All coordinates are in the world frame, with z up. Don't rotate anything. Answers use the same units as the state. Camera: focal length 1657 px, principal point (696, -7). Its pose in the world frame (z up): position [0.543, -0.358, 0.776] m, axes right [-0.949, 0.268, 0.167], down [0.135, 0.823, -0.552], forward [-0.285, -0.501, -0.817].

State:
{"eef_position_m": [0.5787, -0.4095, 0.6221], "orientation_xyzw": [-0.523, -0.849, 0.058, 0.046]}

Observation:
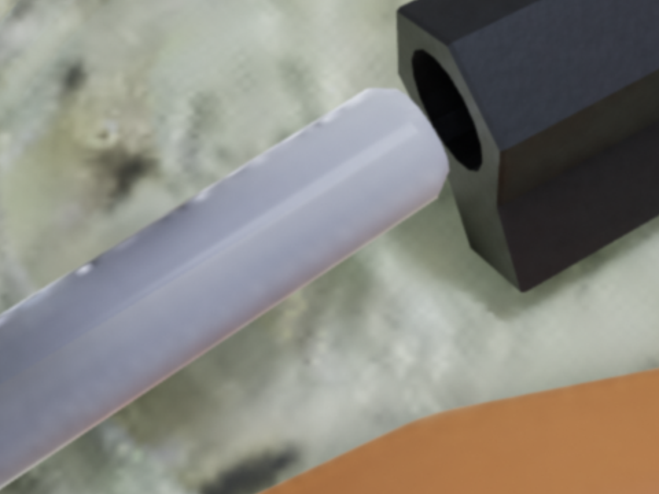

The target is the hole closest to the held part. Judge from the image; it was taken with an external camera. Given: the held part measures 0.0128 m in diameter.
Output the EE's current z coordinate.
0.6221 m
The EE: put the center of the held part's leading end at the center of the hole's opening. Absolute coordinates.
[0.5746, -0.4149, 0.6159]
